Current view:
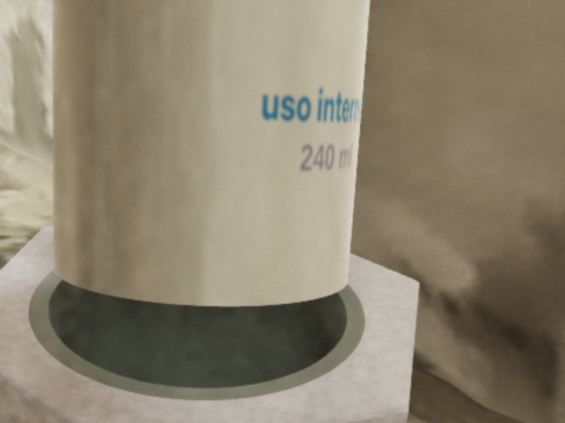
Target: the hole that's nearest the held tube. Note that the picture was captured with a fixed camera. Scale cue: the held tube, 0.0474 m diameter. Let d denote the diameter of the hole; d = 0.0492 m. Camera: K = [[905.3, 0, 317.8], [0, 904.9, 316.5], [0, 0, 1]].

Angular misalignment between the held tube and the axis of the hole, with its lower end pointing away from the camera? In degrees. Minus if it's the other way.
-15
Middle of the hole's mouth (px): [201, 304]
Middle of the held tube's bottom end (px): [203, 270]
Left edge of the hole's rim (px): [50, 298]
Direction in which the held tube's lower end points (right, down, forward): [-0.07, 0.96, 0.25]
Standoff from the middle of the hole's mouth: 6.5 mm
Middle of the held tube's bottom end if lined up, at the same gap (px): [202, 269]
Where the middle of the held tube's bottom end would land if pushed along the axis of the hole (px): [202, 304]
